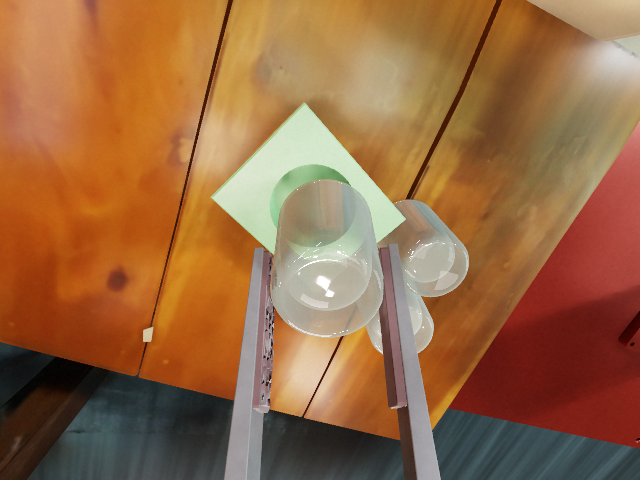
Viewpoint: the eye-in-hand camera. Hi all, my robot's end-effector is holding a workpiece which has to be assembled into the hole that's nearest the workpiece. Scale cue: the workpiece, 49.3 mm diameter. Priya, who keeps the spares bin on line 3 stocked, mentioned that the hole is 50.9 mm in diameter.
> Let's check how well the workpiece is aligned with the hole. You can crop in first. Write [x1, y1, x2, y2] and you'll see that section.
[210, 150, 410, 350]
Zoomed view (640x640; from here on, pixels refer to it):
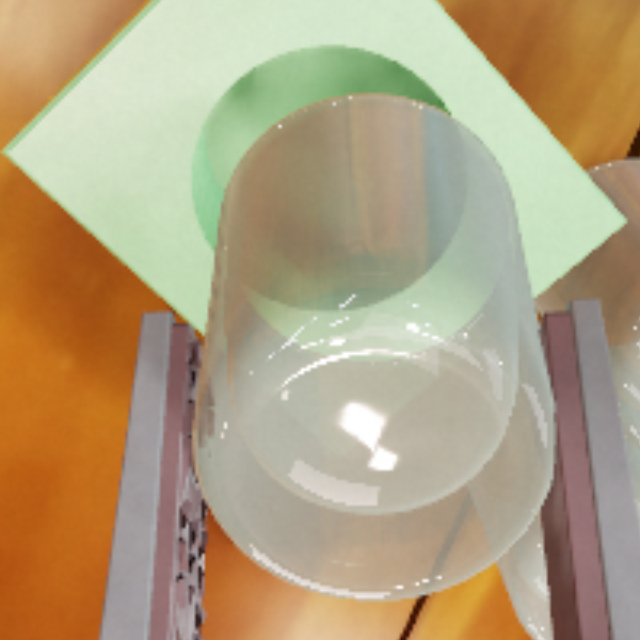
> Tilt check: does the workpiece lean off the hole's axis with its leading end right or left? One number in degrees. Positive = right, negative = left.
+3
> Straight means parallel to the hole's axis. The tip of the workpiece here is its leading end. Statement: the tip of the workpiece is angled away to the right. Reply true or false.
true
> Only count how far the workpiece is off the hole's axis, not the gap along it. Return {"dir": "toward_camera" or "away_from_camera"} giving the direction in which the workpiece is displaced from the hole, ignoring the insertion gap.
{"dir": "away_from_camera"}
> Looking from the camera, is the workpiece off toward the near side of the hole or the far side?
Far side
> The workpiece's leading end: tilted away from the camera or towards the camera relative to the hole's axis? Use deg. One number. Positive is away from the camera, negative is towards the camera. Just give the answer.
-3
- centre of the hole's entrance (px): (330, 185)
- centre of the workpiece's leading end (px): (368, 237)
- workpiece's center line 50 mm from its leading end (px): (372, 395)
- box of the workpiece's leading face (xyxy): [218, 92, 516, 366]
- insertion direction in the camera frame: [-0.05, -0.38, 0.92]
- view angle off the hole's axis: 17°
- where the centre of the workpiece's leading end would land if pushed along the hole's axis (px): (359, 194)
